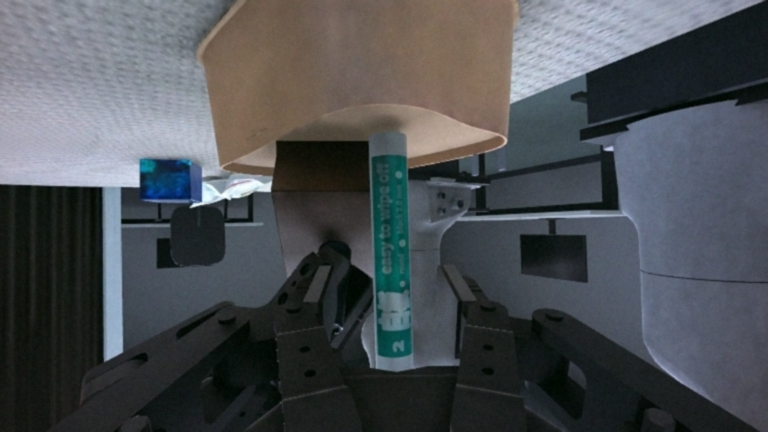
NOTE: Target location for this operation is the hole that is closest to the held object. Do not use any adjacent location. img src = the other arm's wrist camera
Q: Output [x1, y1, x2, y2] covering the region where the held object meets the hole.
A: [290, 170, 390, 270]
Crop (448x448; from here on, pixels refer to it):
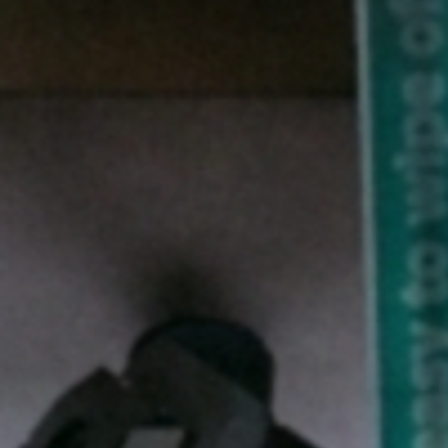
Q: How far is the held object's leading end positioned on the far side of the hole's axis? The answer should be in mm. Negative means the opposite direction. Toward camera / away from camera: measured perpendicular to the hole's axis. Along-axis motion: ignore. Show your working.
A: Leading end at [209, 361], hole at [198, 361]
Gap along the axis ≈ 1.6 mm
Pushed straight in, it lands at [209, 351]
Its miss has a component of 10.1 px toward the camera
Scale that way ≈ 5.05 px/mm
Offset = 10.1 / 5.05 = 2.0 mm
Final answer: -2.0
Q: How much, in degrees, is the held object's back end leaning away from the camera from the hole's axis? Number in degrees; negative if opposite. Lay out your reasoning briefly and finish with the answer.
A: If it were straight, the held object would be seen about 53° from end-on
It's seen about 54° from end-on
Its back end leans 54 - 53 = 1° away from the camera, so its leading end points toward the camera
Final answer: 1
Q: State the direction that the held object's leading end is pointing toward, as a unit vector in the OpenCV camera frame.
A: [0.01, -0.74, 0.67]
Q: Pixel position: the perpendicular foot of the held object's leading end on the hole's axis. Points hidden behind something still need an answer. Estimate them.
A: [198, 372]
